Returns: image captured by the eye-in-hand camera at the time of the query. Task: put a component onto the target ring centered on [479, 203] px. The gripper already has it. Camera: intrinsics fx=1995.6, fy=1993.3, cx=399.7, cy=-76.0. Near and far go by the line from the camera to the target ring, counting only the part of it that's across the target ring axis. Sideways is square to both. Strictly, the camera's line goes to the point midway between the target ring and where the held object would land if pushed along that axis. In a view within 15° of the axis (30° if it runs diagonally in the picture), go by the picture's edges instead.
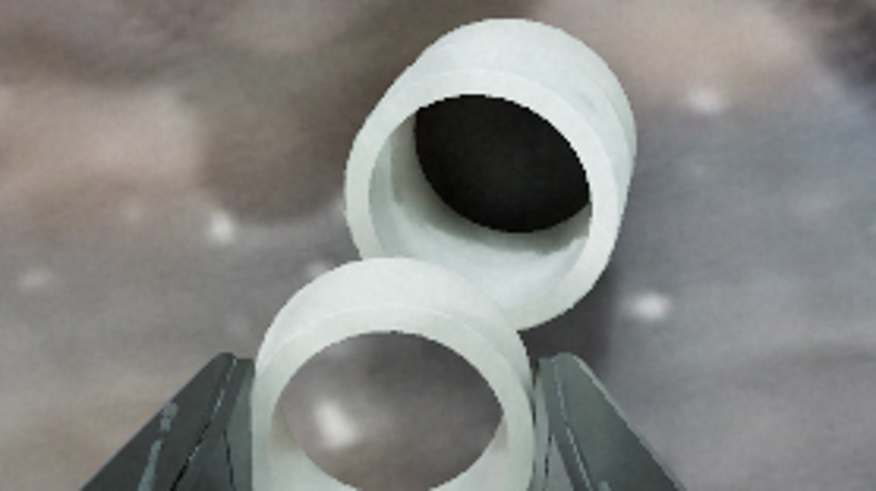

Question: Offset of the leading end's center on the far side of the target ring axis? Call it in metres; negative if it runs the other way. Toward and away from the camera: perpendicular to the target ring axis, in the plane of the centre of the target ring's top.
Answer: 0.0154

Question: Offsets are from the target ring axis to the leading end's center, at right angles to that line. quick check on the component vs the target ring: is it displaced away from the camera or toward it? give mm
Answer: away from the camera, 15.4 mm

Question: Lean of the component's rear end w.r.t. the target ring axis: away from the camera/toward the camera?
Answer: Toward

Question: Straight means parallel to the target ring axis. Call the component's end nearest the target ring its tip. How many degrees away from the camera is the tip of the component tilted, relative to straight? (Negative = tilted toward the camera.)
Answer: 6°
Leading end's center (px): (393, 389)
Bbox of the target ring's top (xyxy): [343, 67, 619, 335]
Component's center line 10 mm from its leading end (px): (388, 443)
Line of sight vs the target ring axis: 21°
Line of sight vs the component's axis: 22°
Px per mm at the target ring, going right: 13.3
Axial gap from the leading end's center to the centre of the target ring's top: 0.0032 m
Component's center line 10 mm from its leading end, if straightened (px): (365, 447)
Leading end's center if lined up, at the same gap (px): (472, 217)
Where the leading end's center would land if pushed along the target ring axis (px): (401, 372)
